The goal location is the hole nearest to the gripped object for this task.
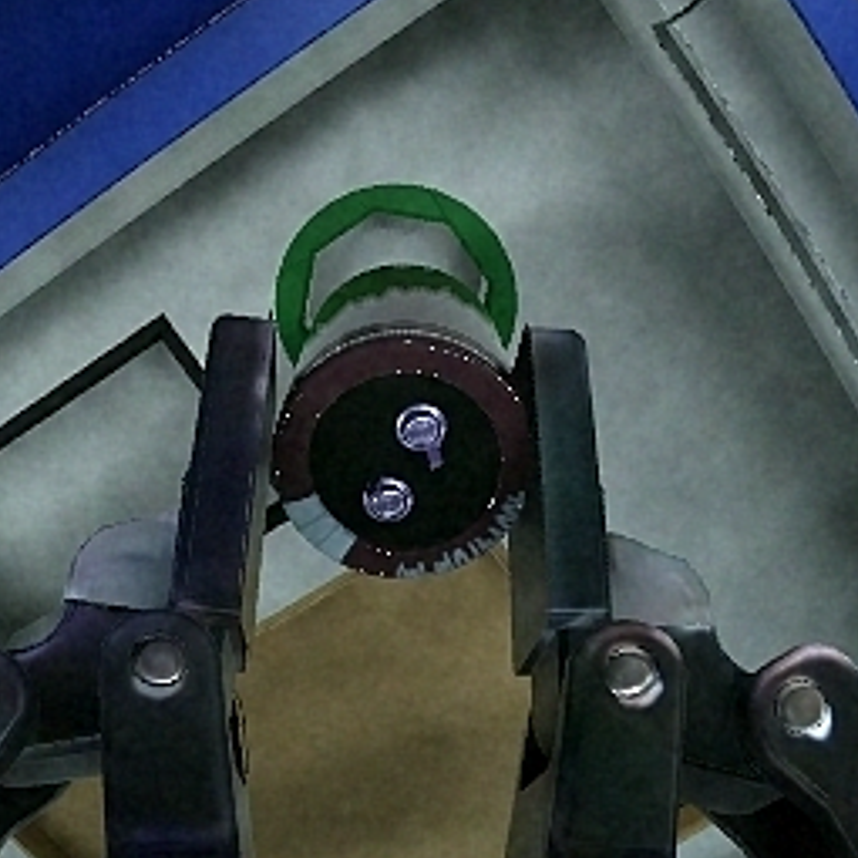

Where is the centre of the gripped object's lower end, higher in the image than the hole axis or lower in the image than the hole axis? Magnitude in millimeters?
4.0 mm lower
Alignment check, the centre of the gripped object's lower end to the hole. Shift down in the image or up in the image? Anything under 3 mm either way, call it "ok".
up
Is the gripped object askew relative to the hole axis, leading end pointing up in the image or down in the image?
up
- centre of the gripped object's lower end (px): (402, 356)
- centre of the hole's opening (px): (395, 304)
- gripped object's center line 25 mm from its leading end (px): (403, 406)
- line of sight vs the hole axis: 11°
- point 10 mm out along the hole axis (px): (397, 315)
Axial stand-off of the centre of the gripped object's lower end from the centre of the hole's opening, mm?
Unclear from nearly end-on: about 17 to 36 mm. A side view would help.
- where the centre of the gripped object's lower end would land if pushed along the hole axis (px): (399, 326)
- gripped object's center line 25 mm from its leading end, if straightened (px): (408, 400)
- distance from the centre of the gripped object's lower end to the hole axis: 4.0 mm
